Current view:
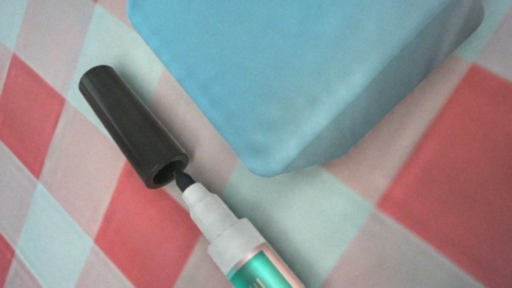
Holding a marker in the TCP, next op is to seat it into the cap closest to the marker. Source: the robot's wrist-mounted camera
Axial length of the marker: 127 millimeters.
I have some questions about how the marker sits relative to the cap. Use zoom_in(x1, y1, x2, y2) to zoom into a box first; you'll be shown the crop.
zoom_in(110, 140, 230, 260)
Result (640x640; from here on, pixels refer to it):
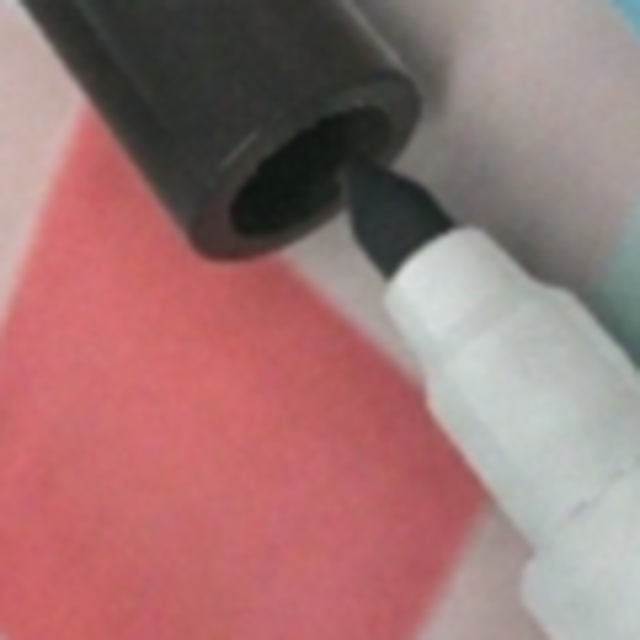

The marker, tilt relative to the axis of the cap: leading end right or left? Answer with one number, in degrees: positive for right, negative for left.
-1
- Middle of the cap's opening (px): (311, 172)
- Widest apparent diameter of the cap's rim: 190 px
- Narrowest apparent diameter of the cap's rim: 74 px
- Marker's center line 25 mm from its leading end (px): (611, 487)
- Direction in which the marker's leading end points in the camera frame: [-0.64, -0.69, 0.34]
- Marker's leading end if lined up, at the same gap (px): (324, 188)
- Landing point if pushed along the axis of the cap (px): (336, 146)
